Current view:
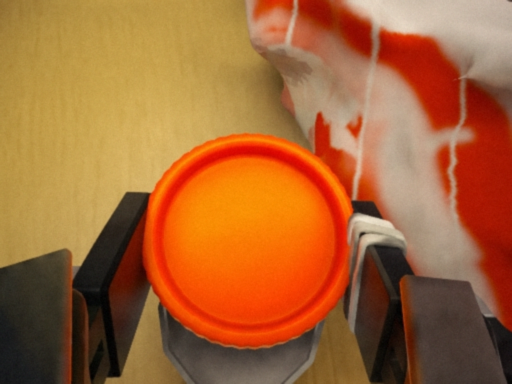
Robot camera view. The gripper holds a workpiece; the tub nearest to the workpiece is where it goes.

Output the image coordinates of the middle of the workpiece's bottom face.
(249, 240)

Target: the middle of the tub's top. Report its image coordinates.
(241, 312)

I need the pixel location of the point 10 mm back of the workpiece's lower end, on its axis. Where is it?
(250, 230)

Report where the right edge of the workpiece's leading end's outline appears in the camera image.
(351, 240)

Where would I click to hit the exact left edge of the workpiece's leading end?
(145, 239)

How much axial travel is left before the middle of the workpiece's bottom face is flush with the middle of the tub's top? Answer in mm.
Hard to tell when looking along the axis: roughly 6 to 19 mm. A look from the side would help.

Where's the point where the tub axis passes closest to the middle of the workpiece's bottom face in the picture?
(241, 310)

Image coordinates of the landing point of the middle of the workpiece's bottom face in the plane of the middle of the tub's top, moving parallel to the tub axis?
(249, 250)

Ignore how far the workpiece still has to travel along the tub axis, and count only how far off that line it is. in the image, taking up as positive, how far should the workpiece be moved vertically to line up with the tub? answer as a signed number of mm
-17.1 mm

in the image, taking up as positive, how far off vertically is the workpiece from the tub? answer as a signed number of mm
+17.1 mm

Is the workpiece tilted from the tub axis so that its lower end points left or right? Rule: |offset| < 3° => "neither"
neither

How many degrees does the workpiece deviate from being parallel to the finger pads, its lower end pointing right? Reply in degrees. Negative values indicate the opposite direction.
0
